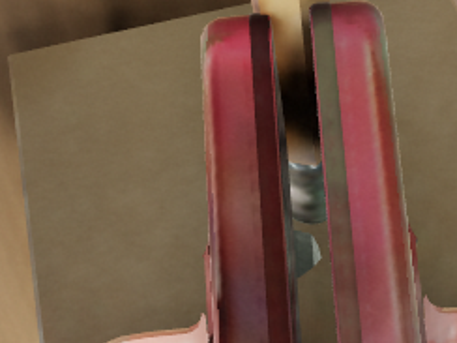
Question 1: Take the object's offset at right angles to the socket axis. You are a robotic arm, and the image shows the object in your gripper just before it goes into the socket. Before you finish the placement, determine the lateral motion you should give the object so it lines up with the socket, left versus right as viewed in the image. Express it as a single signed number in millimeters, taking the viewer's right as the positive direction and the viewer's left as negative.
-3.3 mm
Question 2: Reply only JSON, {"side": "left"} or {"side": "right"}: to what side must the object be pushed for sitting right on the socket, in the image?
{"side": "left"}
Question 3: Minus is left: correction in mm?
-3.3 mm
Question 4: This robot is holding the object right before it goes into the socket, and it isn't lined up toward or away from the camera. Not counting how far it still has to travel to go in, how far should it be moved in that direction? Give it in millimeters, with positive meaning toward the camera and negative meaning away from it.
-2.2 mm
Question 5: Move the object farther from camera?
Yes
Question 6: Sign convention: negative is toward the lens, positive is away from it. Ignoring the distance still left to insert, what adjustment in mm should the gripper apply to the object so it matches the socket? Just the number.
2.2
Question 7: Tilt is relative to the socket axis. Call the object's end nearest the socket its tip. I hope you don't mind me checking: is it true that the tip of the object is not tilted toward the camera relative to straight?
Yes
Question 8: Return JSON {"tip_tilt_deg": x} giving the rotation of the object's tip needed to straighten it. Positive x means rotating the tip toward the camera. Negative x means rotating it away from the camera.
{"tip_tilt_deg": 10}
